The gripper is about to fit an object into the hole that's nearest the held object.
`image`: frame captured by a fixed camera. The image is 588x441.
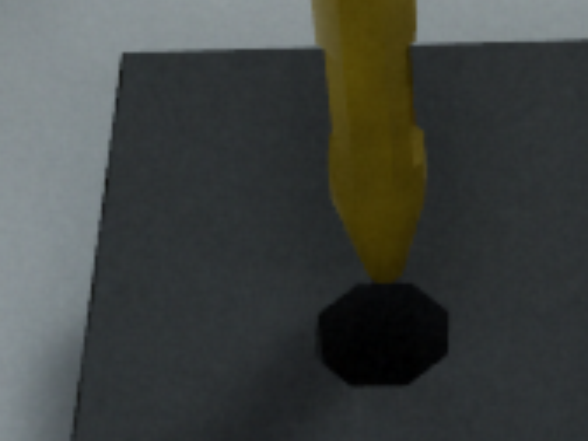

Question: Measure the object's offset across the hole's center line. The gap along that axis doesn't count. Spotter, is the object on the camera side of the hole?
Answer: No
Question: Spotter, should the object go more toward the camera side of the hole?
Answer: Yes
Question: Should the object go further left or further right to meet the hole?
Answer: left
